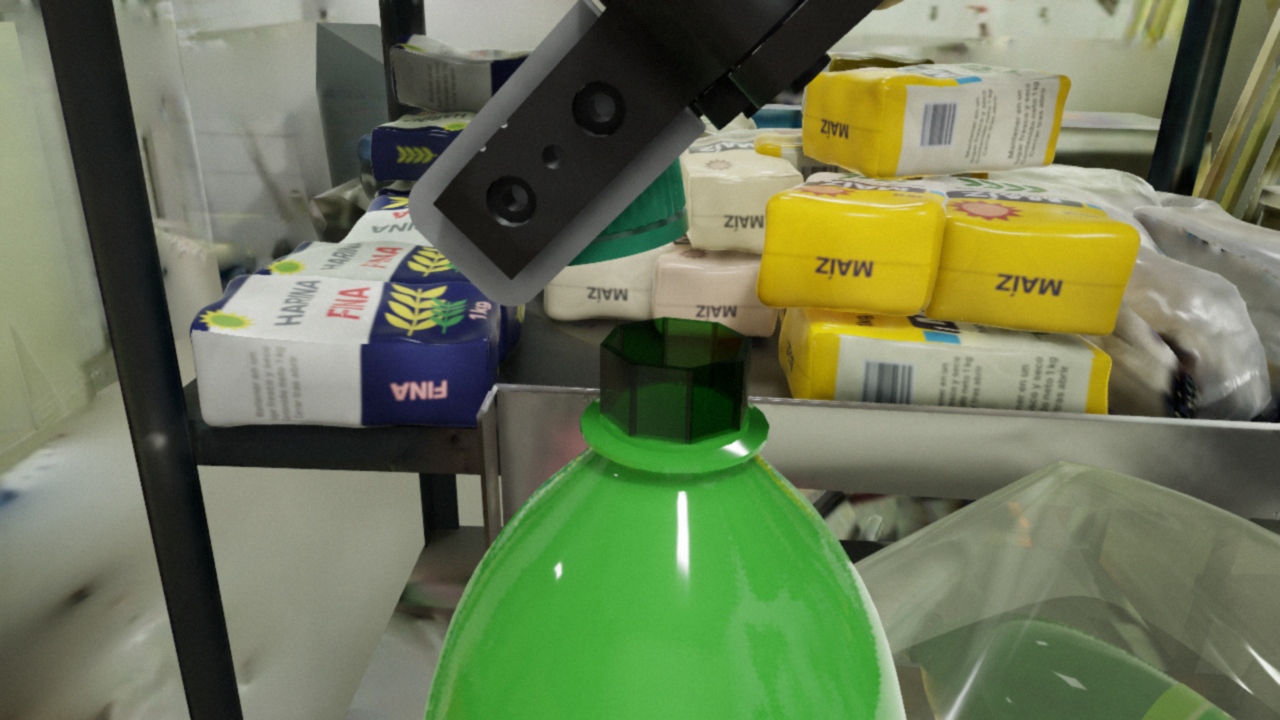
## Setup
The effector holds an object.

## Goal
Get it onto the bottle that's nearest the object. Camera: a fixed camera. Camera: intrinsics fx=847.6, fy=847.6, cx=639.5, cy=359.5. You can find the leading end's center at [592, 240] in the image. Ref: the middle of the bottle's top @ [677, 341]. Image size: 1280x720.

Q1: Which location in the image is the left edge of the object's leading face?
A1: [497, 253]
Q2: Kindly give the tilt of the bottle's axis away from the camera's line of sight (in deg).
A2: 69
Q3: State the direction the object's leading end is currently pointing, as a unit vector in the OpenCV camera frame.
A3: [0.14, 0.93, 0.35]
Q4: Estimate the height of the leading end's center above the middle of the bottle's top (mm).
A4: 17
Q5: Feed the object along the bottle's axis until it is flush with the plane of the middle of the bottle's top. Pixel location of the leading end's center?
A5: [592, 340]
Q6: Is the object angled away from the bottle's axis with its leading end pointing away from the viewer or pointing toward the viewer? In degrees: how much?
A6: 1° toward
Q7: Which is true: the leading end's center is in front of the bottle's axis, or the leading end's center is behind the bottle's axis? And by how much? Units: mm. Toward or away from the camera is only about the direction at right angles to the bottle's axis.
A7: 0 mm
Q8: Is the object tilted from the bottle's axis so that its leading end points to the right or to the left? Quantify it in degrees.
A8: 9° right
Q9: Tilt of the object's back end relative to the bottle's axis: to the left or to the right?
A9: left
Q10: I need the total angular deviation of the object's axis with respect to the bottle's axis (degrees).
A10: 9
